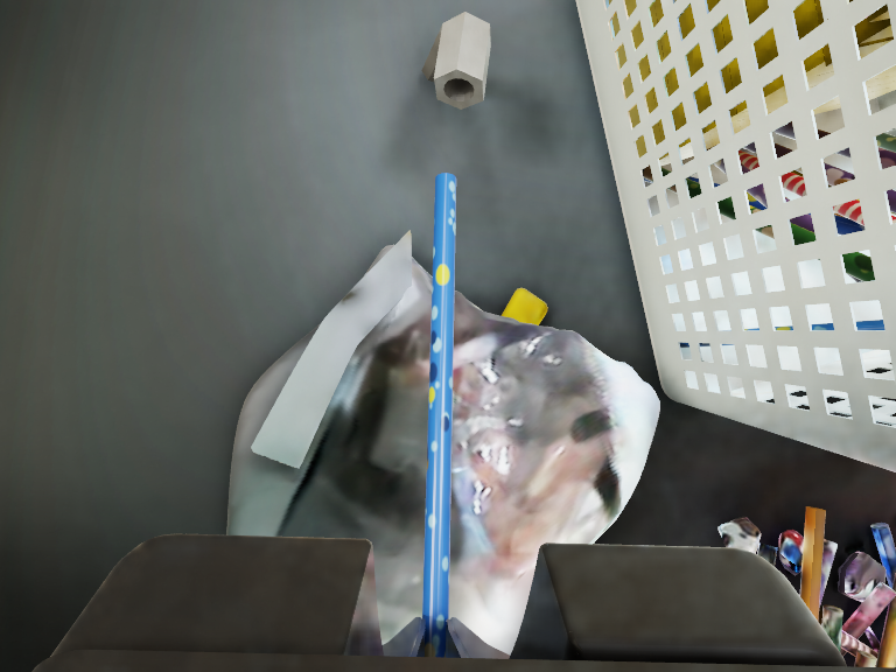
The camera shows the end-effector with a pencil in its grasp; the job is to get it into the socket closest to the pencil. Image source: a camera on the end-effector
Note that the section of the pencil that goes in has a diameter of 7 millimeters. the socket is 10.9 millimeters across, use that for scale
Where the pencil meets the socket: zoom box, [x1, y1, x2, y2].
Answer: [270, 70, 550, 350]
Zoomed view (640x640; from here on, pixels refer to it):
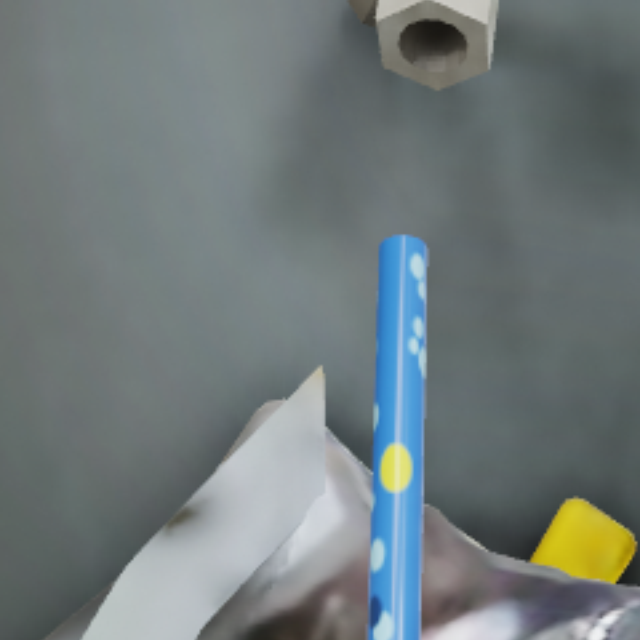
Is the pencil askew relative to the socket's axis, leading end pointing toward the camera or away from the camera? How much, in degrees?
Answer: 1 degree toward
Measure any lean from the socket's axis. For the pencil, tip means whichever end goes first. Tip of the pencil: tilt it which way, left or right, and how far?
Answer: 6° to the right
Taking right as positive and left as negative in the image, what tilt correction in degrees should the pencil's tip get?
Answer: 6°
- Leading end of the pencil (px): [403, 247]
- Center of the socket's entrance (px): [433, 46]
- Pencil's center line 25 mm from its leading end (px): [399, 406]
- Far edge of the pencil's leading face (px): [401, 261]
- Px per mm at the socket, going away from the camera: 4.8
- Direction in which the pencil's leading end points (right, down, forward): [0.02, -0.96, 0.29]
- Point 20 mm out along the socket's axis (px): [417, 156]
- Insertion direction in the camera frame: [0.12, -0.94, 0.31]
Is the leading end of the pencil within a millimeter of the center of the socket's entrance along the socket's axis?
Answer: No
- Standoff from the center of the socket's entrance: 35.3 mm
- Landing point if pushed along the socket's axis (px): [432, 49]
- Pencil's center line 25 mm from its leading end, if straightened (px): [380, 403]
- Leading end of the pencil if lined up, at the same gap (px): [404, 244]
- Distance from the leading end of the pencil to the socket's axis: 0.7 mm
